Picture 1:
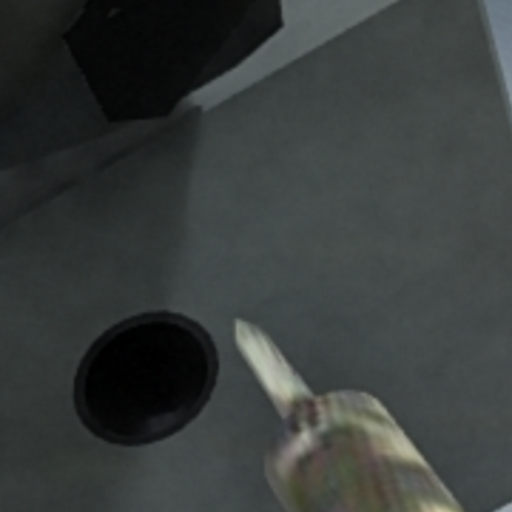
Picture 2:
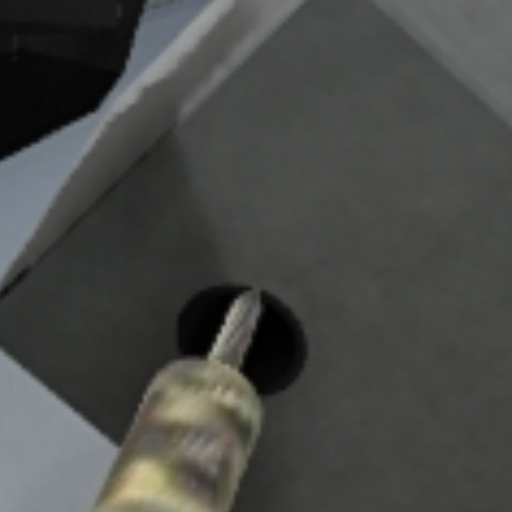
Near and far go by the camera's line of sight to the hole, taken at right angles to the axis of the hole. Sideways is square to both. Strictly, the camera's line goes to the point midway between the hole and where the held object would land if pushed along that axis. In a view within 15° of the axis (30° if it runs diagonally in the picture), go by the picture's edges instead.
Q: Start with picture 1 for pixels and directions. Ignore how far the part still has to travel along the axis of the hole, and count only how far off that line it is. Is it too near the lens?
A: Yes
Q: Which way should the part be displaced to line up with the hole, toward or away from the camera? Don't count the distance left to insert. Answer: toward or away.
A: away
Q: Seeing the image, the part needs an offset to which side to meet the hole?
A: The left
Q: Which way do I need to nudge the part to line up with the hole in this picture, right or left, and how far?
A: Left, 8.9 mm
